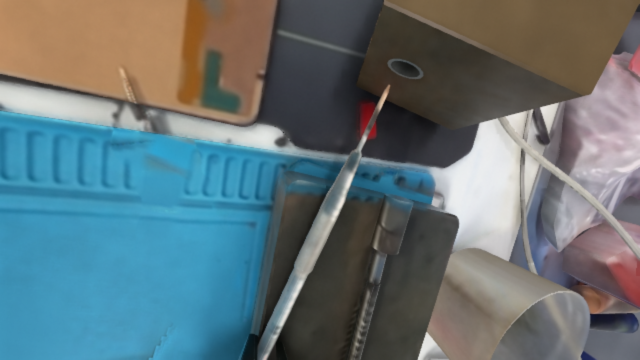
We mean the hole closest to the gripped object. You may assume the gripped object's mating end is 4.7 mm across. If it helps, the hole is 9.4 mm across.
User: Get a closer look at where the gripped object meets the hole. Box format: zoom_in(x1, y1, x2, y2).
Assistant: zoom_in(320, 30, 440, 150)
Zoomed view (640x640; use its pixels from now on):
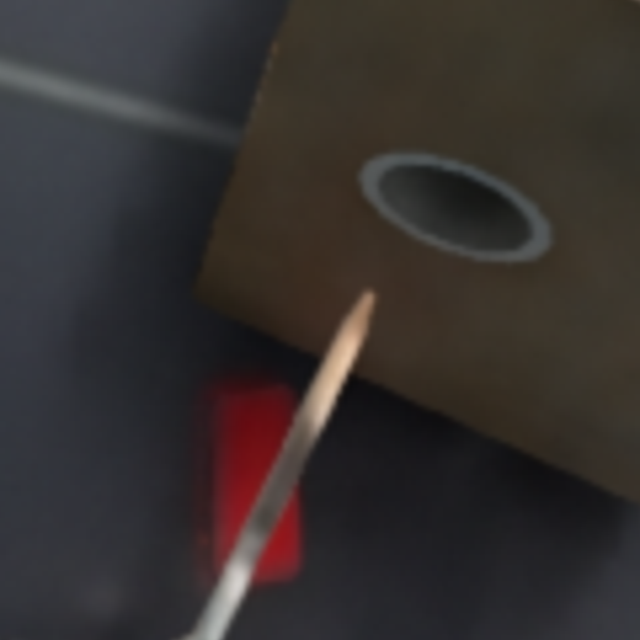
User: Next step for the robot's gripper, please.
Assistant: Tilt the gripped object's rear end 4.3° towards the camera, pivoting on its leading end. Move the gripped object 2 mm right and 4 mm towards the camera. Then guide it straight in.
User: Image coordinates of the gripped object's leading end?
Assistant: (371, 291)
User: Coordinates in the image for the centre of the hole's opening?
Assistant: (453, 209)
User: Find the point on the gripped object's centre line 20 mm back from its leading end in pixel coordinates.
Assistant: (230, 590)
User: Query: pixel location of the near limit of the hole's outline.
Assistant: (470, 176)
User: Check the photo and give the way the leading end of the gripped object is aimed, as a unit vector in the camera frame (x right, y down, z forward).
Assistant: [0.41, -0.90, -0.15]
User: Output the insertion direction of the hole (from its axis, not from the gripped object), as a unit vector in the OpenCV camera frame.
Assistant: [0.42, -0.91, -0.08]
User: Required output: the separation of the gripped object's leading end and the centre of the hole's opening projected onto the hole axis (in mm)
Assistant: 5 mm
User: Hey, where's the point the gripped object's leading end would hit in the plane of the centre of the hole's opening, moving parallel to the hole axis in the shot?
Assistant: (404, 219)
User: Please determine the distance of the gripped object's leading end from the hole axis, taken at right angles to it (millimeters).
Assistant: 5 mm
